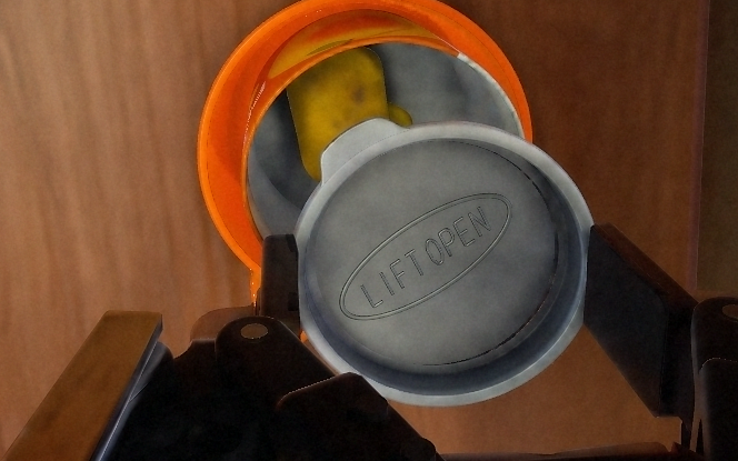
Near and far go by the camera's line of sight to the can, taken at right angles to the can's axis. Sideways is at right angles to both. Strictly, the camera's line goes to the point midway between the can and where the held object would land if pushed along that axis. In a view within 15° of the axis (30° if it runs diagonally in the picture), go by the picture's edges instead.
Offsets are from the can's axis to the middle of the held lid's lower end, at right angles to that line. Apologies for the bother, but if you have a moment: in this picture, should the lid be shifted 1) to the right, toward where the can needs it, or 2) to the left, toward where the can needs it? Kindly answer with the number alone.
2
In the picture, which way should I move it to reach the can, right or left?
left
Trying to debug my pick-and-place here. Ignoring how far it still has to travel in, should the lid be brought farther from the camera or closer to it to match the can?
Closer
